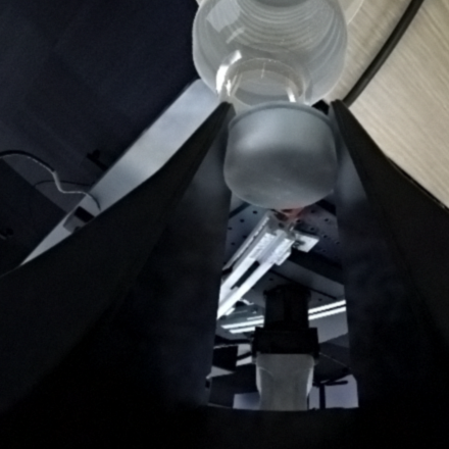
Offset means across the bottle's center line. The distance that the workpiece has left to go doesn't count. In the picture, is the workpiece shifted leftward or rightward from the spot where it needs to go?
It's shifted rightward.
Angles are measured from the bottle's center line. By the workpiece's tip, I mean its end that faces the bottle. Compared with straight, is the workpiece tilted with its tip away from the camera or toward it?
It's tilted with its tip toward the camera.
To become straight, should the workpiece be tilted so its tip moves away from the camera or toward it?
It should be tilted so its tip moves away from the camera.
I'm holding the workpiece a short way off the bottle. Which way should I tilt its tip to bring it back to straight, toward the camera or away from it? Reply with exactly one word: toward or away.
away
